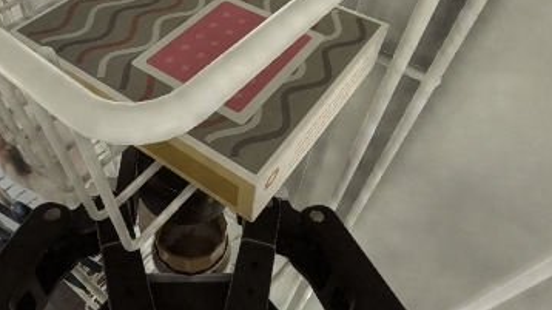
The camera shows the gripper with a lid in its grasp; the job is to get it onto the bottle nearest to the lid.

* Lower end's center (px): (186, 182)
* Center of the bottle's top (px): (190, 225)
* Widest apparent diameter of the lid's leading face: 95 px
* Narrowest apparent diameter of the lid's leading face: 81 px
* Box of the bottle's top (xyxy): [153, 194, 226, 260]
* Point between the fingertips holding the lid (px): (189, 146)
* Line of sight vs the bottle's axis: 27.7°
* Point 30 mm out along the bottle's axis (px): (187, 195)
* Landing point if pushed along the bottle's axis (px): (188, 217)
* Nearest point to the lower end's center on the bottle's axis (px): (187, 191)
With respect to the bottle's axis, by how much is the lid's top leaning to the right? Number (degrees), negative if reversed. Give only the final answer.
+4.5
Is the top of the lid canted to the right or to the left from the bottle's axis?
Right
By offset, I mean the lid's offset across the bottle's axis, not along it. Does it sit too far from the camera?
Yes.
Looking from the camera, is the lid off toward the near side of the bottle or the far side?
Far side
